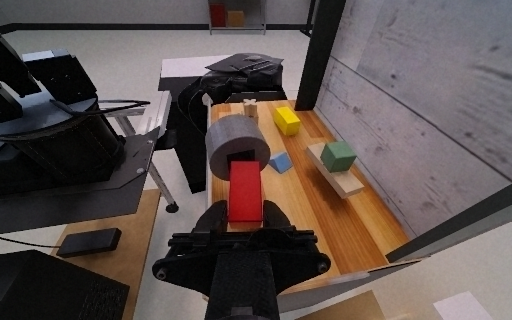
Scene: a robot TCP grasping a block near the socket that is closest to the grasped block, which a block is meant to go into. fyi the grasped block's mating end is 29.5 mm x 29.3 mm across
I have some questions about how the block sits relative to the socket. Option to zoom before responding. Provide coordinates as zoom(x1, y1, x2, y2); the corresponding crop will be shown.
zoom(170, 110, 310, 250)
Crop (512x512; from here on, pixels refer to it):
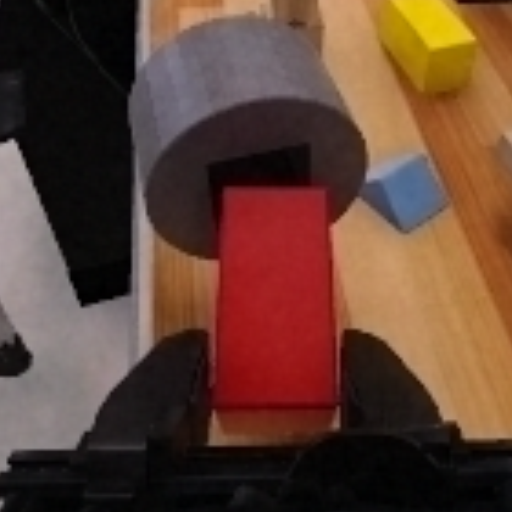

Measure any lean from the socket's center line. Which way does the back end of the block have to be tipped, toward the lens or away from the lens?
Toward the lens

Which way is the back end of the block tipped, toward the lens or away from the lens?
Away from the lens

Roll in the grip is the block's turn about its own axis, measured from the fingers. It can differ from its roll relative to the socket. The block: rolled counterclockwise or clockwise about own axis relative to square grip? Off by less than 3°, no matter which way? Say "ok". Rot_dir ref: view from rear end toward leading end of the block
ok

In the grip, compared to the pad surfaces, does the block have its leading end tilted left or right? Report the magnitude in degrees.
0°

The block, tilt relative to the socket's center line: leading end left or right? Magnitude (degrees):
Right, 17°

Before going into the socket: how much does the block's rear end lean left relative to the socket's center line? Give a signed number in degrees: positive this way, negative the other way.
17

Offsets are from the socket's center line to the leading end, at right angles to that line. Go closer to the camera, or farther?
Closer.

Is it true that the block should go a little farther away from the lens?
No

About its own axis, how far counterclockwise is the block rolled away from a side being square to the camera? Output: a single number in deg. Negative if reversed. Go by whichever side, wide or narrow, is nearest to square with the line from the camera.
0

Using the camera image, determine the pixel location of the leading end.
(276, 211)

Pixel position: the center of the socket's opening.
(261, 189)

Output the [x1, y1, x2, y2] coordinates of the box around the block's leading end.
[222, 185, 329, 234]

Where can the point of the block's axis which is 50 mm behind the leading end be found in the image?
(276, 381)

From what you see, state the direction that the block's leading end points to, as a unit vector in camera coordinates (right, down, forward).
[-0.03, -0.85, 0.53]

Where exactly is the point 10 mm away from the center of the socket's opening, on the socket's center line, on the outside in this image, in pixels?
(270, 213)

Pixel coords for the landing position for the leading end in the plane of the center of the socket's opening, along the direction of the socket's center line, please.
(270, 195)

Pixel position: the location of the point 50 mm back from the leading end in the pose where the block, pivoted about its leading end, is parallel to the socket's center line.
(328, 358)
